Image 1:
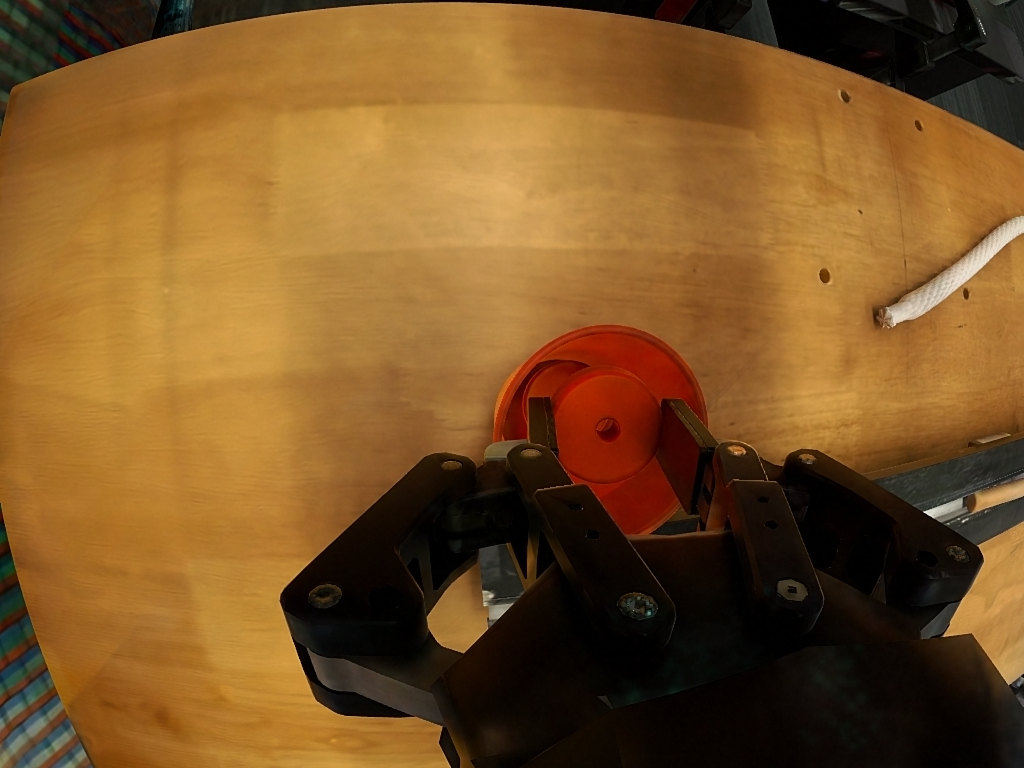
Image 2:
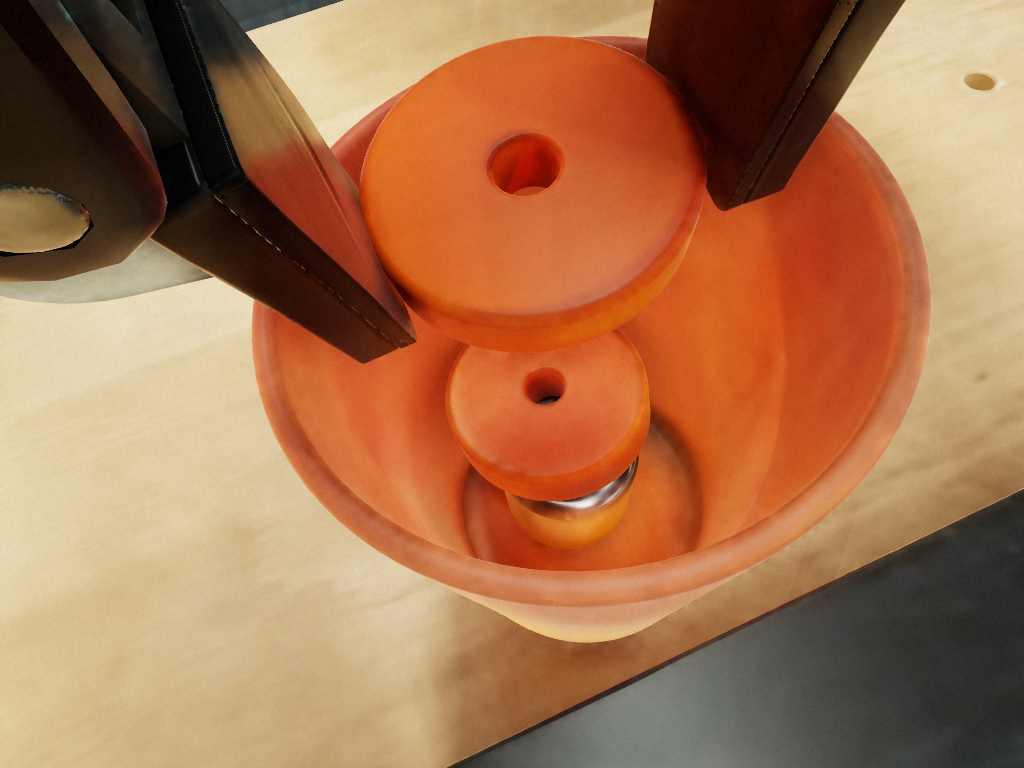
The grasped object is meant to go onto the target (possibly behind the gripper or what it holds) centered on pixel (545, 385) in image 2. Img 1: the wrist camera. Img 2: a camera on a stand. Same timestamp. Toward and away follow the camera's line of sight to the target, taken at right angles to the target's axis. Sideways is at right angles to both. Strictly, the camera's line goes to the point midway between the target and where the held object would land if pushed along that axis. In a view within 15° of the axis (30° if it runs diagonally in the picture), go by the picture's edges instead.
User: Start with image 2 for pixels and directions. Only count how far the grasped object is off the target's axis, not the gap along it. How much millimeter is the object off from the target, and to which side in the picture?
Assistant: 1 mm to the right

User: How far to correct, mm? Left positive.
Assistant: 1 mm

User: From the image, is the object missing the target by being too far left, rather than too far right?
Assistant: No

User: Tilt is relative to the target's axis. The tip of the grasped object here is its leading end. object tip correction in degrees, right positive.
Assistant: -5

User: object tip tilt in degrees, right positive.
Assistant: 5

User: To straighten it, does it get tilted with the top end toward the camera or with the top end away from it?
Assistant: Top away

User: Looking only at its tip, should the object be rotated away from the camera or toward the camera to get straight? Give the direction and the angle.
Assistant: Toward the camera, 8°

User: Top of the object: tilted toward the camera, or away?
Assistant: Toward
